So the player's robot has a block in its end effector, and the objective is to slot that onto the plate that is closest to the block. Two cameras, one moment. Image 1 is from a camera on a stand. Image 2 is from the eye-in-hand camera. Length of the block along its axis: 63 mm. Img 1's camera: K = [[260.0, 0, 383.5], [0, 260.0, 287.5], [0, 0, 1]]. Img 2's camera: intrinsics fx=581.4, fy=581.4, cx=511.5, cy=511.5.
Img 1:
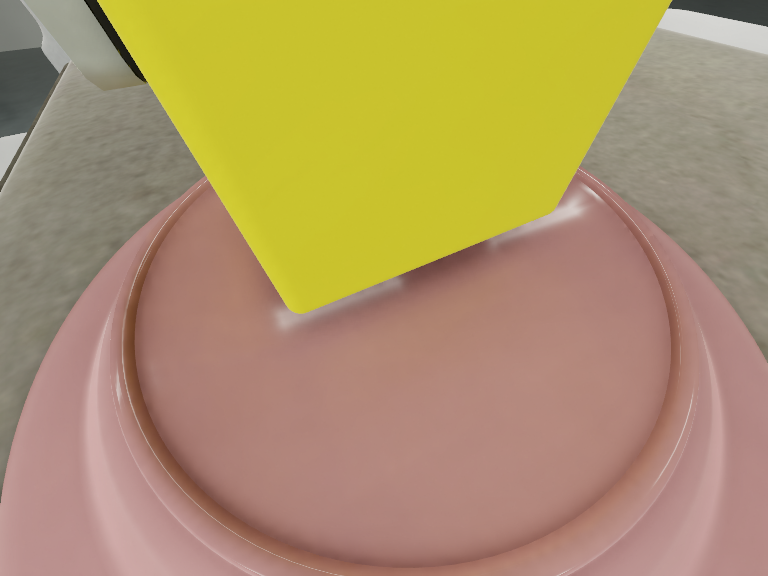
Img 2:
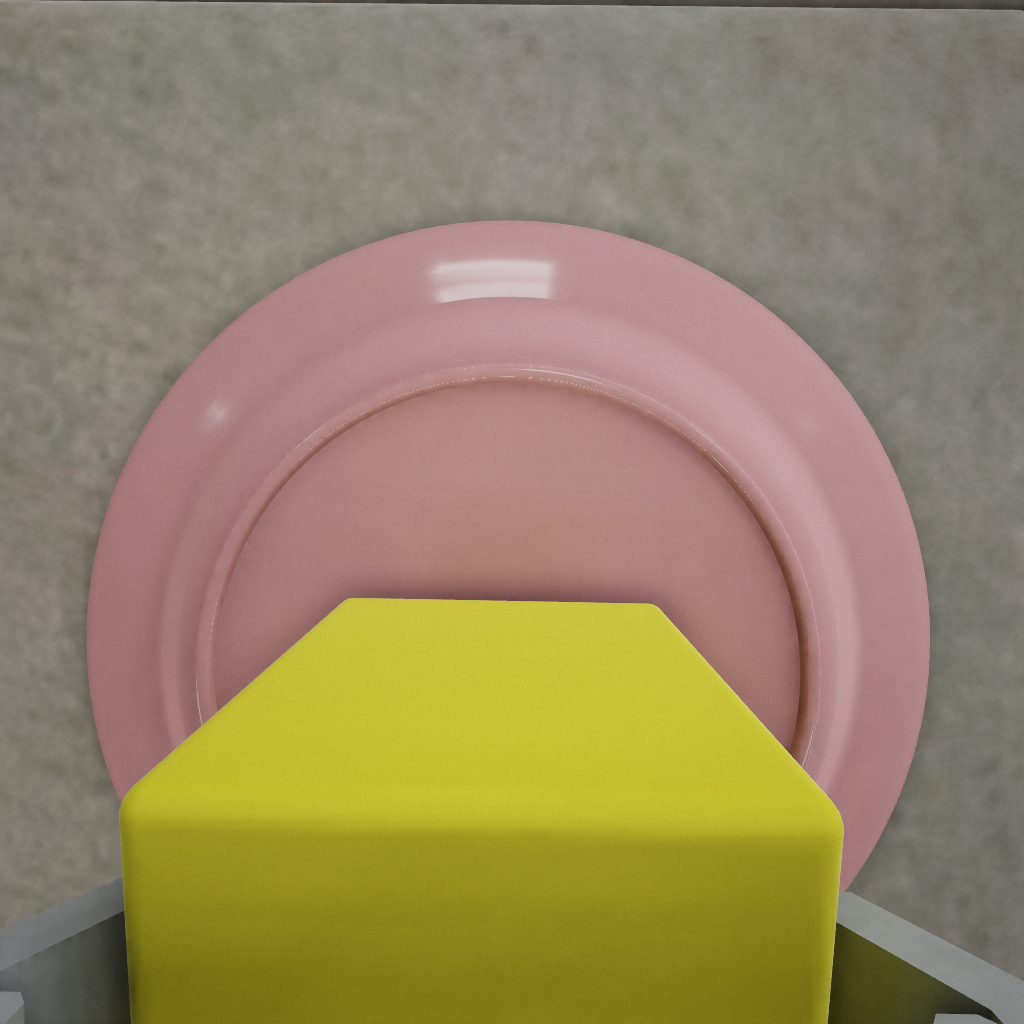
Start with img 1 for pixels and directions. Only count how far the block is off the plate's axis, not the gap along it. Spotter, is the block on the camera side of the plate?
No
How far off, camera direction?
12 mm too far from the camera.
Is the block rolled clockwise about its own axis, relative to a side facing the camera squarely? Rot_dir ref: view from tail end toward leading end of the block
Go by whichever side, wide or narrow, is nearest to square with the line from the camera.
no
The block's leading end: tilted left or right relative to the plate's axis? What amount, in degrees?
1.7° right
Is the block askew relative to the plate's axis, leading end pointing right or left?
right
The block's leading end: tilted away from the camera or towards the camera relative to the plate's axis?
towards
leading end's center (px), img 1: (377, 188)
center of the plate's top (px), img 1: (394, 235)
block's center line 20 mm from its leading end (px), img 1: (371, 96)
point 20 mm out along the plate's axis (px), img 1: (396, 158)
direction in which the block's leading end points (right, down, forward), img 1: [0.05, 0.61, 0.79]
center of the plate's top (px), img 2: (508, 676)
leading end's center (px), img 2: (498, 751)
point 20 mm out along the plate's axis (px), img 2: (507, 715)
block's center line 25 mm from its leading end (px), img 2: (493, 838)
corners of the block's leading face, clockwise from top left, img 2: (343, 595), (658, 602), (644, 899), (347, 892)
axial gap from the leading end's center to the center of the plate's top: 5 mm
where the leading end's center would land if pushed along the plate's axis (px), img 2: (499, 740)
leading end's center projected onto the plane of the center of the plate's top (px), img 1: (378, 203)
